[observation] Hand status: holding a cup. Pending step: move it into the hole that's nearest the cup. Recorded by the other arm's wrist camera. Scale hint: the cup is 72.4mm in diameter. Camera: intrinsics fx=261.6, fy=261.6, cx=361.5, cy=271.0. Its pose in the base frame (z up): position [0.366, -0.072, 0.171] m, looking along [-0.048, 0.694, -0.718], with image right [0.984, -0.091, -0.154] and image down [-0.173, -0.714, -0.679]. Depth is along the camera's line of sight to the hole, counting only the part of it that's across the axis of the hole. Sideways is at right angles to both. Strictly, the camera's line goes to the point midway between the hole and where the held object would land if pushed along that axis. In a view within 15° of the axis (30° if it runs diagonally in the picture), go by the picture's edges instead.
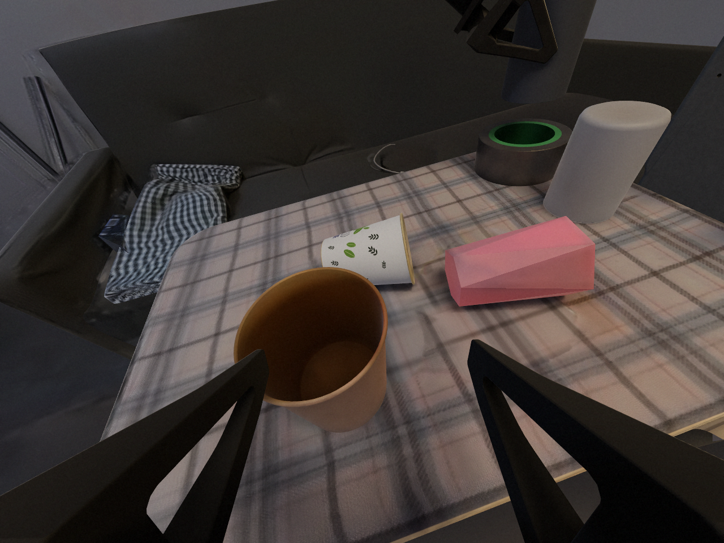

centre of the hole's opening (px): [523, 133]
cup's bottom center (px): [532, 93]
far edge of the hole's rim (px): [526, 123]
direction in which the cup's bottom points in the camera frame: [0.16, 0.67, 0.73]
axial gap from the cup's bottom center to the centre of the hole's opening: 48.4 mm
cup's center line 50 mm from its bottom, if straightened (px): [545, 42]
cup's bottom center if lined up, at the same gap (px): [534, 93]
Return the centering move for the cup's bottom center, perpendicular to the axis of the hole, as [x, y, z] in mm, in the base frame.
[3.4, 0.7, 0.0]
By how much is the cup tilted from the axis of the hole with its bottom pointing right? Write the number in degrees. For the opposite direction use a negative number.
0
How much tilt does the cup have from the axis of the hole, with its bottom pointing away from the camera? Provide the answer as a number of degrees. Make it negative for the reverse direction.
1
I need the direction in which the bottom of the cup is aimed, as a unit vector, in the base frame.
[0.01, 0.02, -1.00]
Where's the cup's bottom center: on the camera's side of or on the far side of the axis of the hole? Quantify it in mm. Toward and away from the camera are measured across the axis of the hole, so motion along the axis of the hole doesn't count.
Hard to tell from this view: somewhere between 11.0 mm to the camera's side and 3.0 mm to the far side. I'd look again from closer, or from another side.
